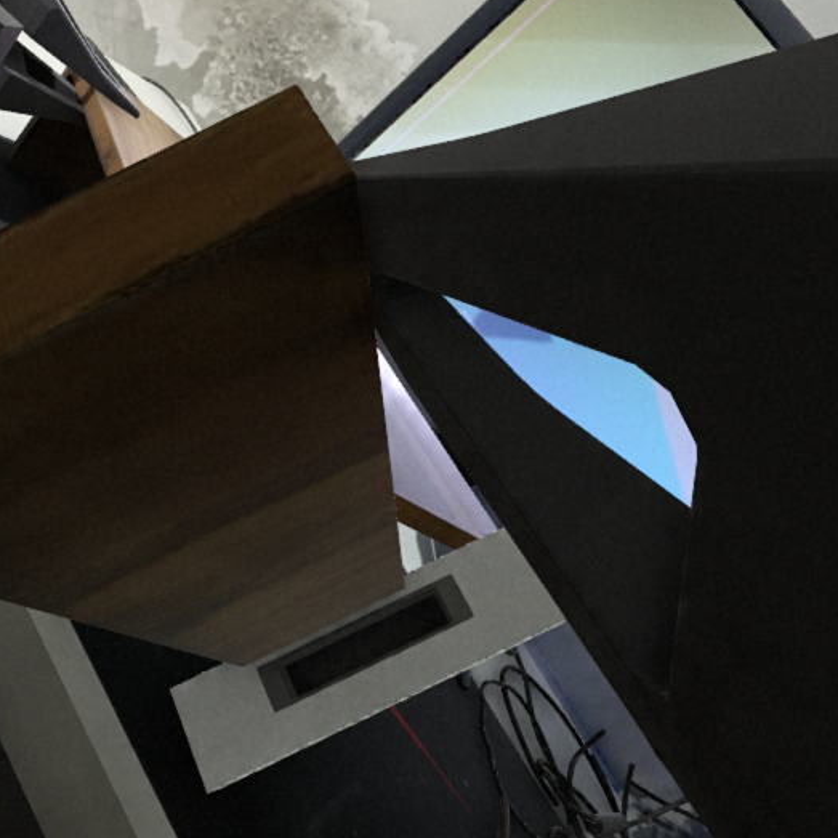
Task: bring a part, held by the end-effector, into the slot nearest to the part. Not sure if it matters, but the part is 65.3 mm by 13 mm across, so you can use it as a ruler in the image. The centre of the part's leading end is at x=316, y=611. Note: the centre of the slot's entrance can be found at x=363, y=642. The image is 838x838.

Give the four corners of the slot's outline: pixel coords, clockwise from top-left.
x=275, y=663, x=435, y=585, x=454, y=621, x=291, y=700
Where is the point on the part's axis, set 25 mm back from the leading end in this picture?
x=305, y=601
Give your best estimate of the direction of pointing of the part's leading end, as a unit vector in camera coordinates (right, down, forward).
[0.17, 0.33, 0.93]
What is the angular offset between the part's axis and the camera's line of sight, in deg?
11°
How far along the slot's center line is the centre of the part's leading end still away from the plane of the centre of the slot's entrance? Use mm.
Unclear from nearly end-on: probably 5 to 33 mm. A side view would help.
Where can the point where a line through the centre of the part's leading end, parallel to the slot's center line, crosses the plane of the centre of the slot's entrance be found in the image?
x=321, y=616
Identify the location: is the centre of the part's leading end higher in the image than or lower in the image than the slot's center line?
Higher
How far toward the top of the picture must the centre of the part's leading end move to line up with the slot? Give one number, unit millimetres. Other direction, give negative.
-10.0
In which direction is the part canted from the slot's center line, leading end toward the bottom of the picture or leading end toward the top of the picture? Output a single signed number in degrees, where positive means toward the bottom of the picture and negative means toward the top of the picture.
1
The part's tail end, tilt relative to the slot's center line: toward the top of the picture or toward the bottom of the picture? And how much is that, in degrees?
Up, 1°
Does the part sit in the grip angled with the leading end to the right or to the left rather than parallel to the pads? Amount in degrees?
Left, 2°
